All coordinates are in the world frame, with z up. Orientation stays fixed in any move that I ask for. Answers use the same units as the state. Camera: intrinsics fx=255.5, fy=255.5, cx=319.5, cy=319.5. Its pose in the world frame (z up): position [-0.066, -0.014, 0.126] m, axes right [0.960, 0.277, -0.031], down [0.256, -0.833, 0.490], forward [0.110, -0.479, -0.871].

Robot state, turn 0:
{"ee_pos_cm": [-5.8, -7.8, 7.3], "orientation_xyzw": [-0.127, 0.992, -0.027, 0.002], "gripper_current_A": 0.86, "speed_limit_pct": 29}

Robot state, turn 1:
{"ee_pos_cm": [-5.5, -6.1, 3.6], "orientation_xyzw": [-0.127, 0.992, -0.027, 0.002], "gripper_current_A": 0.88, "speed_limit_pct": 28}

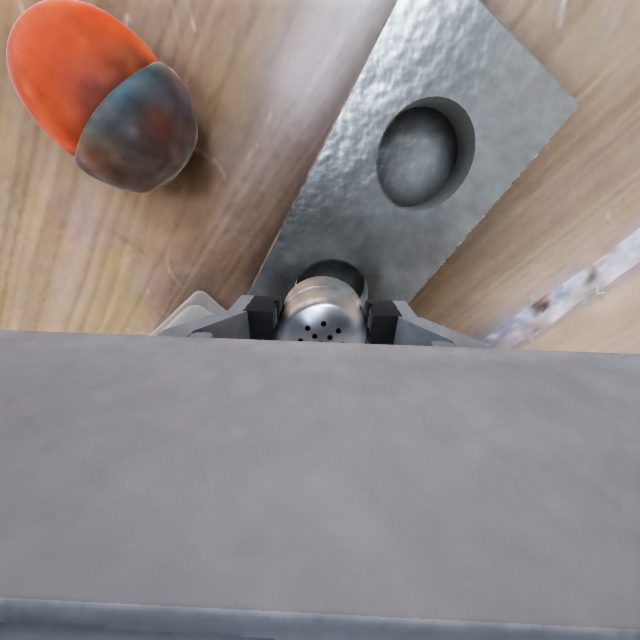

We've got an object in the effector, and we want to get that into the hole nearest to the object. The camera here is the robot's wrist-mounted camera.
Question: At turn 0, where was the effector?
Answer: [-5.8, -7.8, 7.3]

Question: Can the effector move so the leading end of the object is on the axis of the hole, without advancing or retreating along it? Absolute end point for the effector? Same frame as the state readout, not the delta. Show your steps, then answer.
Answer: Now at [-5.5, -6.1, 3.6]
Move by [0.3, 0.3, 0.0]
x: -5.5 + 0.3 = -5.2
y: -6.1 + 0.3 = -5.8
z: 3.6 + 0.0 = 3.6
Final answer: [-5.2, -5.8, 3.6]
